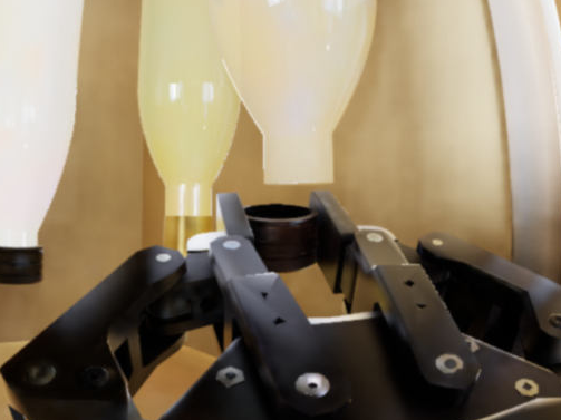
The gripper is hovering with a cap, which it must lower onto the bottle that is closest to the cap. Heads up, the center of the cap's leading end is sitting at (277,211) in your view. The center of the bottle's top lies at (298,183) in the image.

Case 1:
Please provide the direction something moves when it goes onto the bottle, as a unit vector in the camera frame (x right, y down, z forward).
[0.00, -0.99, 0.13]

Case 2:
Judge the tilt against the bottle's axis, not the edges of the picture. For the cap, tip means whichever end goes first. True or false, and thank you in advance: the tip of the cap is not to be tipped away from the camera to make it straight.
False

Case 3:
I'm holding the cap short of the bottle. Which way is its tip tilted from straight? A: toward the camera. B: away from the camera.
A

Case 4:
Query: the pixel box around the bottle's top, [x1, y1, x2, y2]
[264, 180, 333, 185]

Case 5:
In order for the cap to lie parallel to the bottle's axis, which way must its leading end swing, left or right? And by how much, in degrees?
left, 1.3°

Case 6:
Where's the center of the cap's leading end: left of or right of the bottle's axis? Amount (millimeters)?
left, 8 mm

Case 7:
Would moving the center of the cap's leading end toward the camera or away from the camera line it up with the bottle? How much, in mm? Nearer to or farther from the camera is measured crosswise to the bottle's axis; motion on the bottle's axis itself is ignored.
Can't tell exactly from this view: probably between 8 mm toward and 18 mm away. I'd look again from closer, or from another side.

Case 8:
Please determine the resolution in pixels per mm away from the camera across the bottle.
0.2

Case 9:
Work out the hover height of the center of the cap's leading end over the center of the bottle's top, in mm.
10 mm

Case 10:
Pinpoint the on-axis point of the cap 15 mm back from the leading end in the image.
(276,251)

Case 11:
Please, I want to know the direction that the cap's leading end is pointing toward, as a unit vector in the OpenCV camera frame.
[-0.01, -1.00, -0.08]

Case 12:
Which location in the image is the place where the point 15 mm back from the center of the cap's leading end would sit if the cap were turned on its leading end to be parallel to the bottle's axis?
(276,253)
